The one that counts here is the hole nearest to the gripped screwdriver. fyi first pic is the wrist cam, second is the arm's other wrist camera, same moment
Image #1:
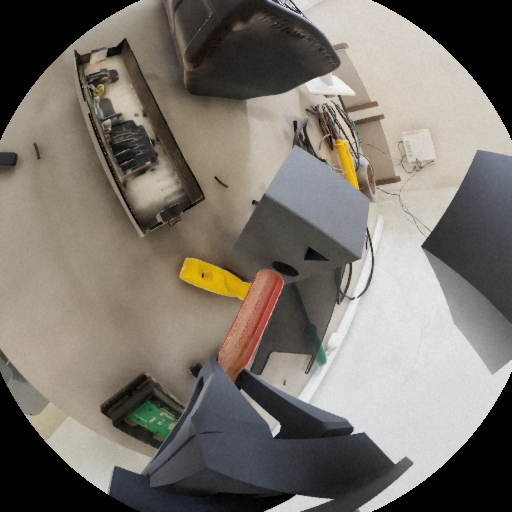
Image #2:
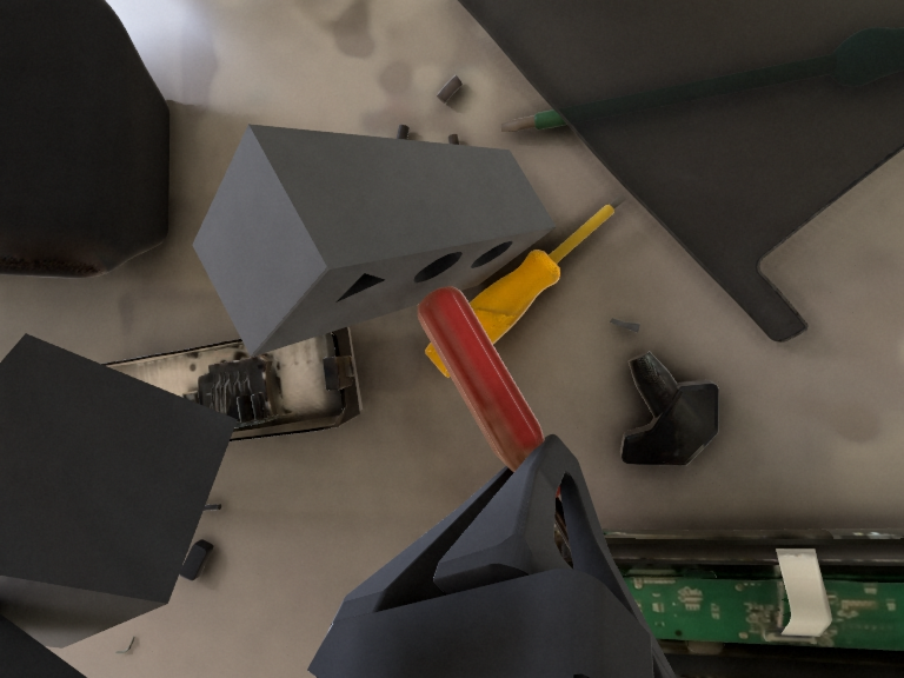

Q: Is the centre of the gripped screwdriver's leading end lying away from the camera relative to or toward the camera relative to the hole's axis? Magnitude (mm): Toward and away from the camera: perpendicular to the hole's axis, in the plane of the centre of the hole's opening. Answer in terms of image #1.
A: 3 mm toward

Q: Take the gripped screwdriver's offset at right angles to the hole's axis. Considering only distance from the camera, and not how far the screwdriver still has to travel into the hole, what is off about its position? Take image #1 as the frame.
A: It is too close to the camera

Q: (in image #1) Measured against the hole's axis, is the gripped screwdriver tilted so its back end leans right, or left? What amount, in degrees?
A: 1° right

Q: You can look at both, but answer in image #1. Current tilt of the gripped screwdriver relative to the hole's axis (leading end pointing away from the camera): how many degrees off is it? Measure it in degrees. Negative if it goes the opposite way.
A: 0

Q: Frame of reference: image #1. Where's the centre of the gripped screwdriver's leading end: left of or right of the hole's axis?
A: Left

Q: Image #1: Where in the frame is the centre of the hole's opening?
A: x=284, y=269

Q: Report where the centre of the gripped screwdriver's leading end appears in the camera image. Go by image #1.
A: x=273, y=271

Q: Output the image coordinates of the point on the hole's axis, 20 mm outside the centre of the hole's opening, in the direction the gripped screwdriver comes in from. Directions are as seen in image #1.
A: x=272, y=296

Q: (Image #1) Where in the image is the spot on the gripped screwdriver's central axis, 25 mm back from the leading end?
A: x=257, y=308

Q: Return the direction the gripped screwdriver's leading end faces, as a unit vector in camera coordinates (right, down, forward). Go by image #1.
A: [0.41, -0.83, 0.37]

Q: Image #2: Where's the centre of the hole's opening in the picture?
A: x=437, y=267

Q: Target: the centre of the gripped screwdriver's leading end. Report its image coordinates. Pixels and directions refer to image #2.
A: x=432, y=292

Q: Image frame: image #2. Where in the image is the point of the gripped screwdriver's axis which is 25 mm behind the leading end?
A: x=469, y=355

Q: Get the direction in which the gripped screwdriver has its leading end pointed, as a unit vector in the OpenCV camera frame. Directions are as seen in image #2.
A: [-0.50, -0.86, 0.10]

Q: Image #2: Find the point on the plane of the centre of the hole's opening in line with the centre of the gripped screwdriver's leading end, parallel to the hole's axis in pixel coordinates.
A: x=424, y=278

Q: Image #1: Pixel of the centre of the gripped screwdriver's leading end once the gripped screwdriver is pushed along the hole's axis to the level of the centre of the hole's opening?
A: x=276, y=264
